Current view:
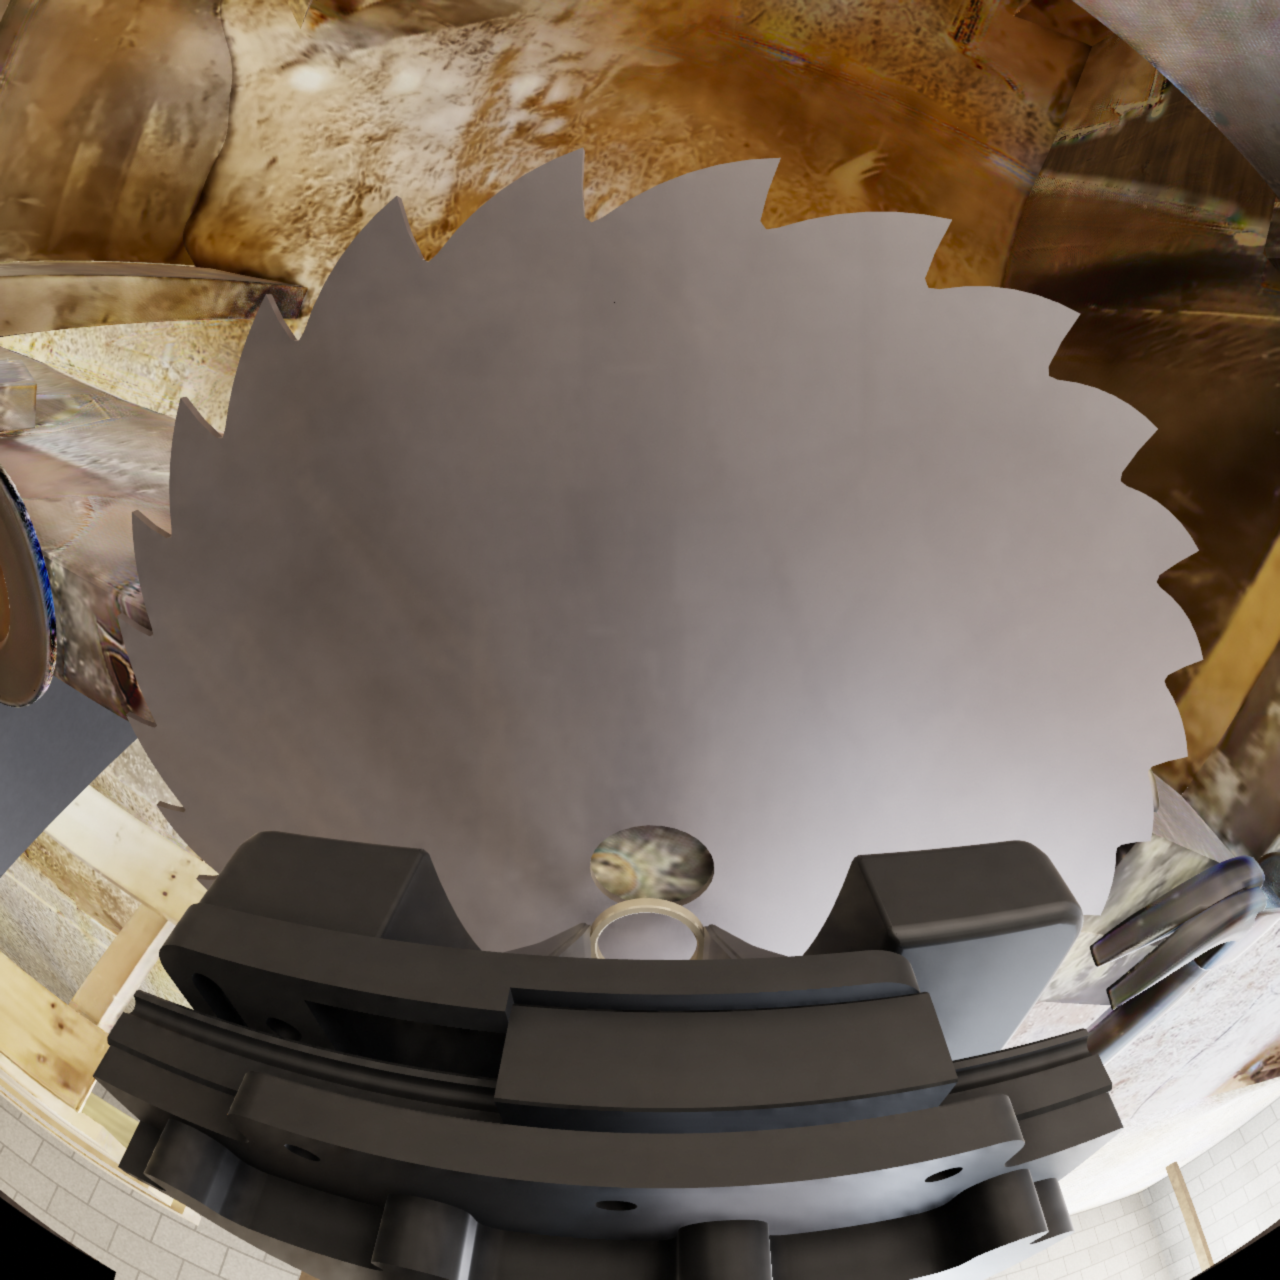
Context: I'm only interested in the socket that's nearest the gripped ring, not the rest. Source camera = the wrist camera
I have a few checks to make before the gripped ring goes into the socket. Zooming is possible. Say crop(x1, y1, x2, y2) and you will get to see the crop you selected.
crop(510, 800, 800, 1090)
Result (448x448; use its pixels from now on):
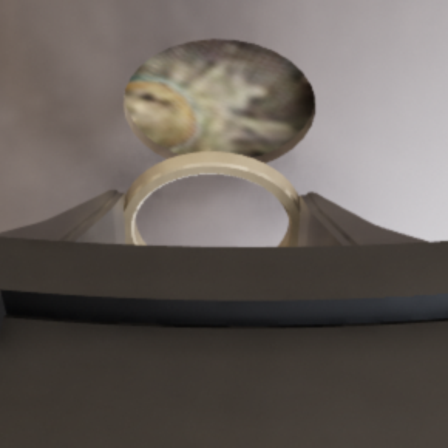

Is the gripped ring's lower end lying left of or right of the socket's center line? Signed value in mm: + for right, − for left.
-0.5

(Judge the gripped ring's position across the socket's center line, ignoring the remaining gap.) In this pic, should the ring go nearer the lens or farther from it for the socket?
Nearer

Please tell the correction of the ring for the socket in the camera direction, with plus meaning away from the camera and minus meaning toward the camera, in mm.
-19.8 mm

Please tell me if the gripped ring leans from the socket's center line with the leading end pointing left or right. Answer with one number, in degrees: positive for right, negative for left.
-0.6

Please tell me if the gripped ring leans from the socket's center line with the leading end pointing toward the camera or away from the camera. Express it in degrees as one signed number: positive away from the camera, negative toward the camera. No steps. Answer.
9.3

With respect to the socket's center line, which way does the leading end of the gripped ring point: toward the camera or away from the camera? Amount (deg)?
9.3° away

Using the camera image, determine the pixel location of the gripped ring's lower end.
(212, 219)

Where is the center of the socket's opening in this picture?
(219, 109)

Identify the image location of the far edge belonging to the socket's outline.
(217, 171)

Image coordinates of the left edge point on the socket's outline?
(122, 105)

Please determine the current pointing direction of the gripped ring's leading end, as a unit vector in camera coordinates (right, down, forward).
[0.02, -0.27, 0.96]

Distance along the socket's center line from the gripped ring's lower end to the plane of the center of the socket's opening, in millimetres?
7.1 mm

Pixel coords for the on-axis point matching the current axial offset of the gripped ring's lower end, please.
(218, 141)

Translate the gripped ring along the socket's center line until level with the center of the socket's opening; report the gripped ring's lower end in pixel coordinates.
(213, 187)
